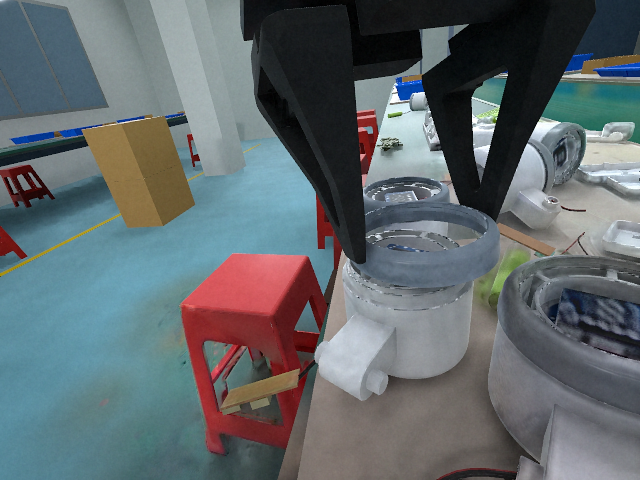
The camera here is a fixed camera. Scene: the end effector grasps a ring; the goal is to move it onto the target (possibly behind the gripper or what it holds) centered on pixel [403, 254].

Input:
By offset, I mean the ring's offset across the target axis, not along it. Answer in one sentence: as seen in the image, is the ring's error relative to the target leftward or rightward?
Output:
Its error is rightward.

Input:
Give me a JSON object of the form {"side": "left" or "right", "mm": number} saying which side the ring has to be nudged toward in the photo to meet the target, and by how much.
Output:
{"side": "left", "mm": 6}

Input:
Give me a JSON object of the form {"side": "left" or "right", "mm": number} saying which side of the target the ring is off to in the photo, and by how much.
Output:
{"side": "right", "mm": 6}

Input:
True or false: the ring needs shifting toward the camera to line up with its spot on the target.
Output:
False

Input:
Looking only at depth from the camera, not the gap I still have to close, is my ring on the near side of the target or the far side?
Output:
It's on the near side.
